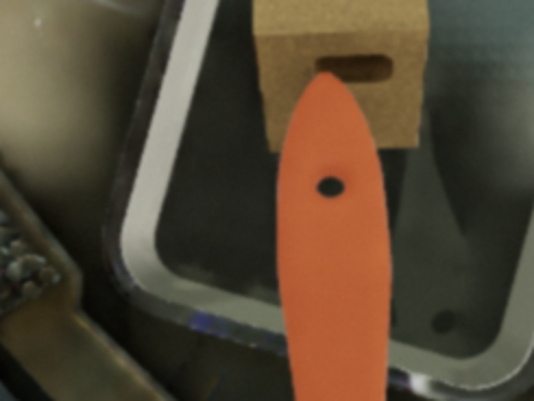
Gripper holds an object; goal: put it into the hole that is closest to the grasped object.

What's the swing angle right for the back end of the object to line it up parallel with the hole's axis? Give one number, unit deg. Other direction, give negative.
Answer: -1
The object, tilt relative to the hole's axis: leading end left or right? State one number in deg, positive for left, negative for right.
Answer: +1
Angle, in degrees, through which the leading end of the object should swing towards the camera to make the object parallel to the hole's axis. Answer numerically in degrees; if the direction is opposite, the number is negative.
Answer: -11
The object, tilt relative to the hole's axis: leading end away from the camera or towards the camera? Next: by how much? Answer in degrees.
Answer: 11° towards
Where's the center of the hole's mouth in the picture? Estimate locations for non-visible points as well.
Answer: (352, 69)
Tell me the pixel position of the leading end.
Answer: (325, 76)
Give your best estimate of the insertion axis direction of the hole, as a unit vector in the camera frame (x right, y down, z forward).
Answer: [-0.02, -0.84, 0.54]
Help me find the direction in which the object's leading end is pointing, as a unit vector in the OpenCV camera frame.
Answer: [-0.04, -0.93, 0.37]
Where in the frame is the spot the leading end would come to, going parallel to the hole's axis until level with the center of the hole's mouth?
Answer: (325, 71)
